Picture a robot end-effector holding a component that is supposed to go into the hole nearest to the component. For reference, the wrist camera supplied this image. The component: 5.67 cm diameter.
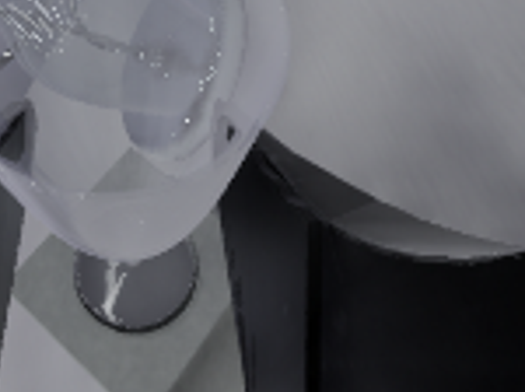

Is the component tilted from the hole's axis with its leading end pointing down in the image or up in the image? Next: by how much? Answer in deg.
4° up

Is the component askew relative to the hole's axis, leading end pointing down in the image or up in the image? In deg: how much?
4° up

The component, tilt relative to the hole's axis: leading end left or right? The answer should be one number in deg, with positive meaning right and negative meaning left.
1

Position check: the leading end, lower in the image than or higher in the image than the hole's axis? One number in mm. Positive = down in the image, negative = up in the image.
-1
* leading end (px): [133, 260]
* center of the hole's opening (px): [135, 265]
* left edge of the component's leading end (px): [73, 260]
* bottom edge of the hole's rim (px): [135, 334]
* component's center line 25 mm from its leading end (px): [132, 250]
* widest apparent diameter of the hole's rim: 130 px
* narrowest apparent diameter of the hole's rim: 125 px
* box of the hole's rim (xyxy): [73, 203, 197, 334]

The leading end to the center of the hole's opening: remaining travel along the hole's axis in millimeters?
Unclear from nearly end-on: roughly 0 to 24 mm. A side view would help.
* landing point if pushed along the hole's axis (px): [133, 262]
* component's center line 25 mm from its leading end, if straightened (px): [133, 246]
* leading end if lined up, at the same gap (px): [135, 263]
